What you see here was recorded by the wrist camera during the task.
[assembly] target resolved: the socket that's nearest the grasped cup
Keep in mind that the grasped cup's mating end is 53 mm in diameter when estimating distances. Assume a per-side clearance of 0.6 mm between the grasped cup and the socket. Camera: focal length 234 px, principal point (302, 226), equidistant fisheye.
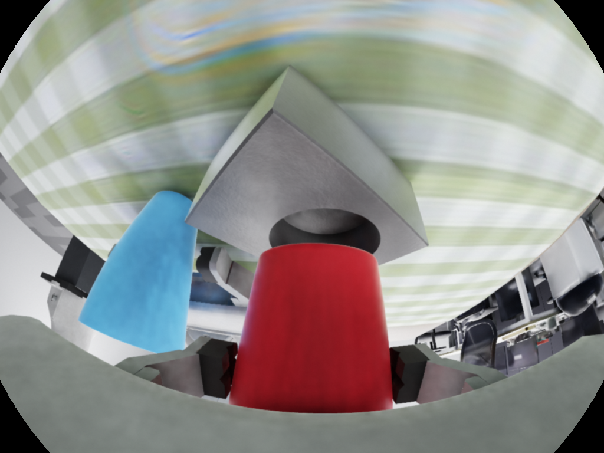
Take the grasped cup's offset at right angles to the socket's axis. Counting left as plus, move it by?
-2.7 mm
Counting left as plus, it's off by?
2.7 mm
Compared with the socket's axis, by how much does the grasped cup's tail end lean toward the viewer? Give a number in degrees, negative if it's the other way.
-13
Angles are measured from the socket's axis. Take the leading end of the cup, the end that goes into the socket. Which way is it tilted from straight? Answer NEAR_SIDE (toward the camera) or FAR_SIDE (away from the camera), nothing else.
NEAR_SIDE
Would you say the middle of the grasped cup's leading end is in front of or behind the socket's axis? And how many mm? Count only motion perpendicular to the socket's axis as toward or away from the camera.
In front, 13.1 mm
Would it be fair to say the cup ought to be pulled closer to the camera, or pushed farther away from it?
pushed
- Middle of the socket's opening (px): (324, 244)
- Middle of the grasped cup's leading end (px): (318, 260)
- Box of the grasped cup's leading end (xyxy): [259, 241, 376, 271]
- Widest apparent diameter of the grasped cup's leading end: 117 px
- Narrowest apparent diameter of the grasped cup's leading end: 31 px
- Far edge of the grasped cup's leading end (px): (318, 271)
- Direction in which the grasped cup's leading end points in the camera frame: [0.05, -0.92, 0.38]
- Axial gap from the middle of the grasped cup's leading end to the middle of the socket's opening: 15.4 mm
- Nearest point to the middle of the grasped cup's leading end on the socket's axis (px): (324, 273)
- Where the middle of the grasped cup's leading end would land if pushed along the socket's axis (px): (319, 228)
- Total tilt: 13°
